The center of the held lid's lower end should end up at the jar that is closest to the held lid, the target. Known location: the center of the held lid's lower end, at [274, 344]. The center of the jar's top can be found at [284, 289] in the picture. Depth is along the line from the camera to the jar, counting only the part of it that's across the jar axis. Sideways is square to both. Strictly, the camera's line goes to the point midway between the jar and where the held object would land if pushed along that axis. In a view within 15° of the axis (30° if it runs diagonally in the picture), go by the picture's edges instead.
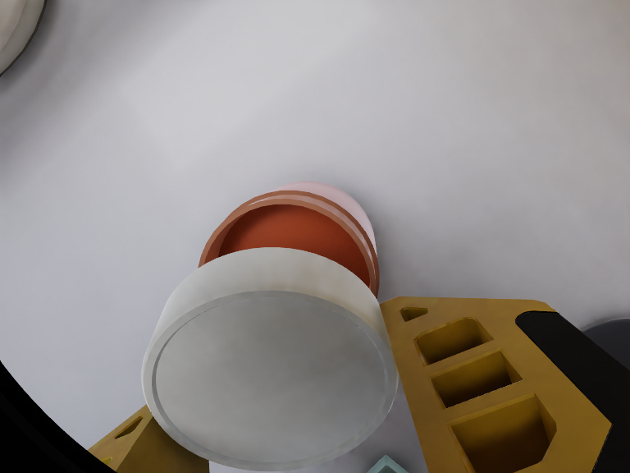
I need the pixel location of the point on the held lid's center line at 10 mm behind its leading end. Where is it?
[272, 375]
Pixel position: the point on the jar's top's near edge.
[325, 208]
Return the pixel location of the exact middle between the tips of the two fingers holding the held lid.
[282, 361]
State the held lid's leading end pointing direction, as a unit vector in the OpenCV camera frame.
[-0.04, -0.47, 0.88]
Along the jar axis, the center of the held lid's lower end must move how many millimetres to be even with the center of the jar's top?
13 mm
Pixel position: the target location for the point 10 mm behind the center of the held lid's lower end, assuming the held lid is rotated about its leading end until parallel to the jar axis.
[265, 363]
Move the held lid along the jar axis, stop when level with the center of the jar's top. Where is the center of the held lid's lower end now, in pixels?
[283, 323]
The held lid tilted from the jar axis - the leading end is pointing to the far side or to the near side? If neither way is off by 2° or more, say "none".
Near side
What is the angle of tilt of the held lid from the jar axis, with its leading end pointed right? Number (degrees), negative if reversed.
-15
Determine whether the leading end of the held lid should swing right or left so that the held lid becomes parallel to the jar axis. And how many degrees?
Right, 15°
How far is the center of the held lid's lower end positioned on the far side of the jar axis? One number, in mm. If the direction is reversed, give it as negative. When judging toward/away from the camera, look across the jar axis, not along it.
9
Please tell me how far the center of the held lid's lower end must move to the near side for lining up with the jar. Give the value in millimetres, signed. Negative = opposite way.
9
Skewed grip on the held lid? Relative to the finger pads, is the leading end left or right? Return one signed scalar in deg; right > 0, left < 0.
0
